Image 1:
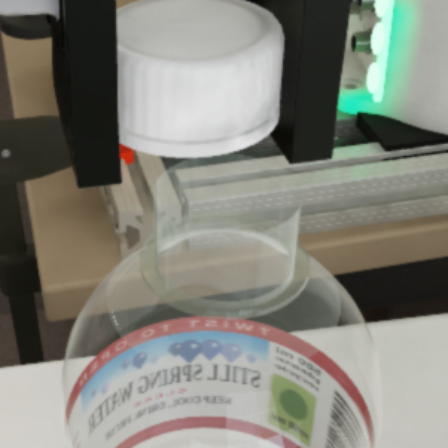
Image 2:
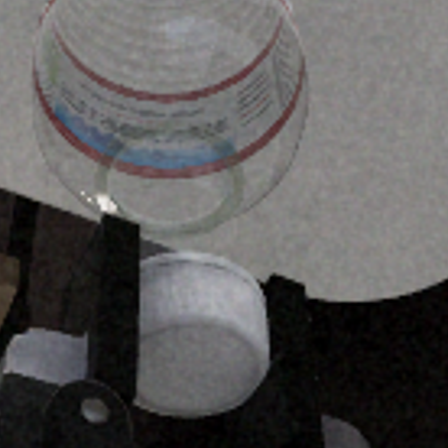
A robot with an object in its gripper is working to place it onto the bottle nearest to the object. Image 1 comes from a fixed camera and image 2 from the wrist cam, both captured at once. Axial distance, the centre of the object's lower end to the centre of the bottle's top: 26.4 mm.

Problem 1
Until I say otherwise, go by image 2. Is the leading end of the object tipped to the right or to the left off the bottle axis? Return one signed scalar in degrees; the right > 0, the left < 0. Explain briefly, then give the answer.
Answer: Leading end at (185, 308)
10 mm back along its center line: (186, 350)
If it were straight, that would be at (186, 350)
The difference has a component of 0.0 px to the left
At about 5.78 px/mm, that's 0.0 / 5.78 = 0.0 mm
Its back end leans asin(0.0 / 10) = 0° that way
=> 0
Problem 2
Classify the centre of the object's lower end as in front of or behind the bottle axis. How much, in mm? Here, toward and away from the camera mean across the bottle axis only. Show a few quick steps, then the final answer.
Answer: Image 2: leading end at (185, 308), bottle at (170, 186)
Image 1: leading end at (188, 112), bottle at (224, 256)
Let g be the gap along the axis, d the offset away from image 2's camera, and s the offset to the right in image 2
s ≈ 2.5 mm
In image 2 it looks 22.0 mm out along the axis: 0.63 g + 0.78 d - 0.01 s = 22.0
In image 1 it looks -6.6 mm across the axis (right is positive): -0.68 d - 0.73 s = -6.6
Solving: g = 26.3 mm, d = 7.0 mm
=> Behind, 7.0 mm
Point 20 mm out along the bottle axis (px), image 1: (228, 158)
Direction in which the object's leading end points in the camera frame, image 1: [0.04, 0.78, 0.62]
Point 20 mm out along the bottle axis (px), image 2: (171, 256)
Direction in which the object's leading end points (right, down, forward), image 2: [0.04, -0.75, 0.66]
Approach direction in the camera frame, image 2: [0.03, -0.76, 0.65]
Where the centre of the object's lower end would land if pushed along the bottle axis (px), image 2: (183, 213)
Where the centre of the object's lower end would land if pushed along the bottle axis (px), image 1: (187, 243)
